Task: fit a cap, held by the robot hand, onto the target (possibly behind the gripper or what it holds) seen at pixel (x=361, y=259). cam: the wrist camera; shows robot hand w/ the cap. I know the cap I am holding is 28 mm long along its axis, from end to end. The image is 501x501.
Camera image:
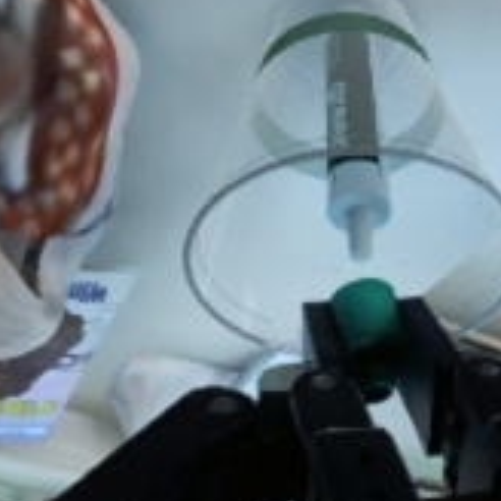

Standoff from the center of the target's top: 13.0 mm
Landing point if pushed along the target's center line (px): (359, 258)
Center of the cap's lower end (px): (361, 300)
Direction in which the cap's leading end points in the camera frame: [0.03, -0.74, 0.67]
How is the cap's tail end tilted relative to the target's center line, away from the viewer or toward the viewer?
Toward
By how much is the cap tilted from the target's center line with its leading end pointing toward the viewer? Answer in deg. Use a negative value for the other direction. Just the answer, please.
-5.6
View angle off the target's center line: 52.6 deg
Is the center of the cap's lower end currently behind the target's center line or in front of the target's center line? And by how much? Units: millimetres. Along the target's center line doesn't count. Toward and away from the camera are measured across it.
In front, 0.5 mm
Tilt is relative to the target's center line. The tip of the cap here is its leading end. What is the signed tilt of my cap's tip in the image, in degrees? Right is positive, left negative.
-4.7°
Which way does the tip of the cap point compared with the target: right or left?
Left
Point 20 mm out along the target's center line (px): (363, 325)
